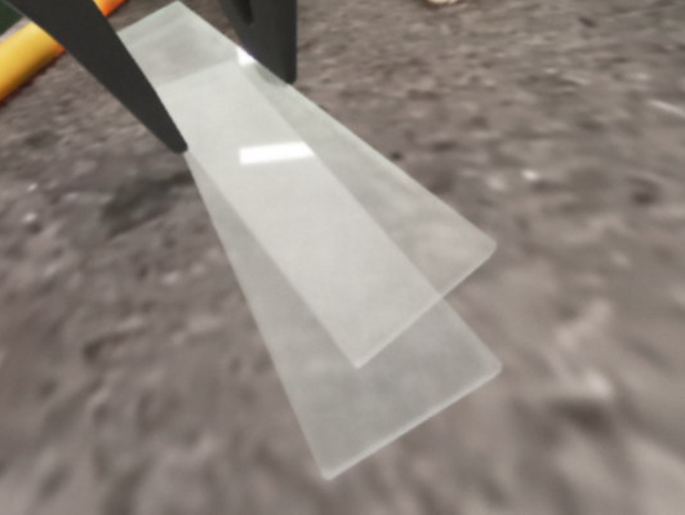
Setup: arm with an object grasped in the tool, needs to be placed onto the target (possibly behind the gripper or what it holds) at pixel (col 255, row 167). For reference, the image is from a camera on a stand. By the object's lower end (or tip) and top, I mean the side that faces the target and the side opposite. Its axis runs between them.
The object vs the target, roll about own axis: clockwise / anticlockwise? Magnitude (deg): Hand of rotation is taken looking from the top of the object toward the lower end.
Anticlockwise, 9°
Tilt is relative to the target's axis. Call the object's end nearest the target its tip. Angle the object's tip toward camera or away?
toward
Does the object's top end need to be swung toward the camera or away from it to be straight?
The top end needs to be swung away from the camera.
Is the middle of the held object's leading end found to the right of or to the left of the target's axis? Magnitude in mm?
Left, 1.5 mm
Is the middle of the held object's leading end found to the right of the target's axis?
No
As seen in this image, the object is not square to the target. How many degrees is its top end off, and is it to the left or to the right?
4 degrees, to the left
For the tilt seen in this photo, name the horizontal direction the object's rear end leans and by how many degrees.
Left, 4°
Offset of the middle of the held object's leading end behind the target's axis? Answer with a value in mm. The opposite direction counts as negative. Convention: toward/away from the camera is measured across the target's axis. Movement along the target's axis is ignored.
10.2
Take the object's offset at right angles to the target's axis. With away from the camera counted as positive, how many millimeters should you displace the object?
-10.2 mm
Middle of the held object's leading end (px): (235, 119)
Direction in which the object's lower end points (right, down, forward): [0.19, 0.53, 0.83]
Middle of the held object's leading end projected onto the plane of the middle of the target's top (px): (242, 144)
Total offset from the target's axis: 10.3 mm
